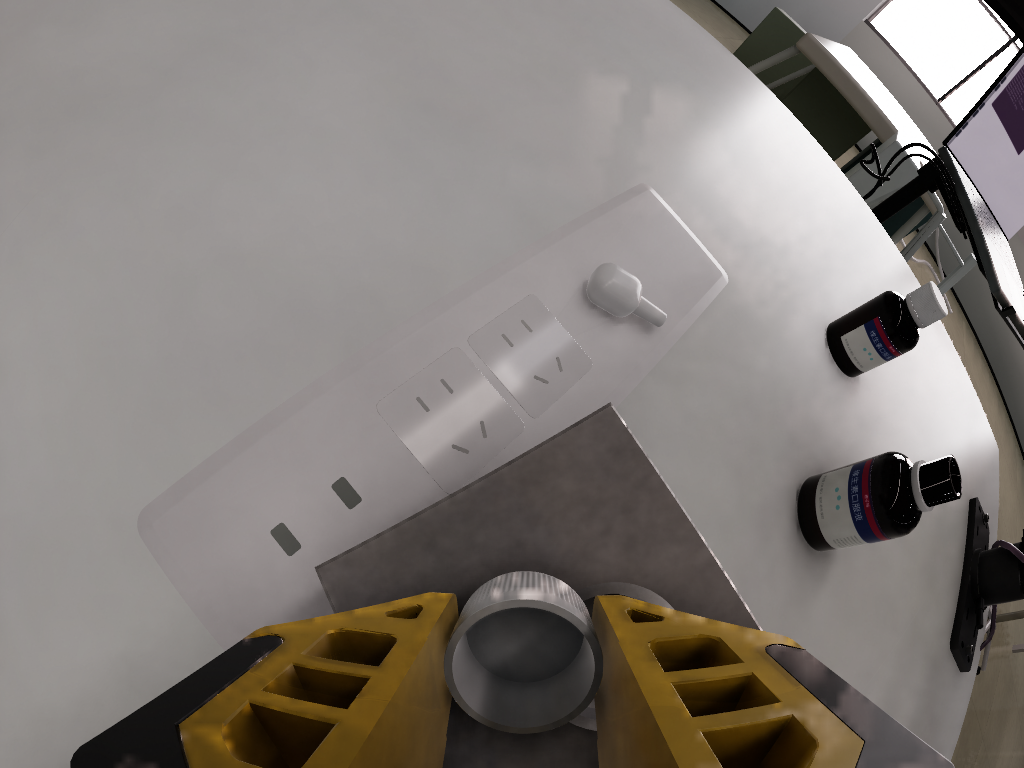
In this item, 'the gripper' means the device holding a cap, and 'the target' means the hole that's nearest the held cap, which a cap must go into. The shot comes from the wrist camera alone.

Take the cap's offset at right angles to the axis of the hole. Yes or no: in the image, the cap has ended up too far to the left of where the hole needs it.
Yes

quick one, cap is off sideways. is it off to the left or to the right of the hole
to the left

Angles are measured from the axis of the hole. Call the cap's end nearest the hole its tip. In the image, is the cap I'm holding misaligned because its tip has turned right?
No

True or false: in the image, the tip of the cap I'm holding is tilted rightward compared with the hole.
False

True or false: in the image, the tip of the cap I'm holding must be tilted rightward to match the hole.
True

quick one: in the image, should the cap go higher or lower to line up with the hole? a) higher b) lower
b

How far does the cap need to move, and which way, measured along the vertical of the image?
7.6 mm toward the bottom

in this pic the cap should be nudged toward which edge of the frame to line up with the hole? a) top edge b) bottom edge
b

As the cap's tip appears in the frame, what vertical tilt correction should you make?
Tip tilted down

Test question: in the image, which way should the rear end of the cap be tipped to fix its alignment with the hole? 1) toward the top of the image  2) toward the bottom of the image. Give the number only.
1
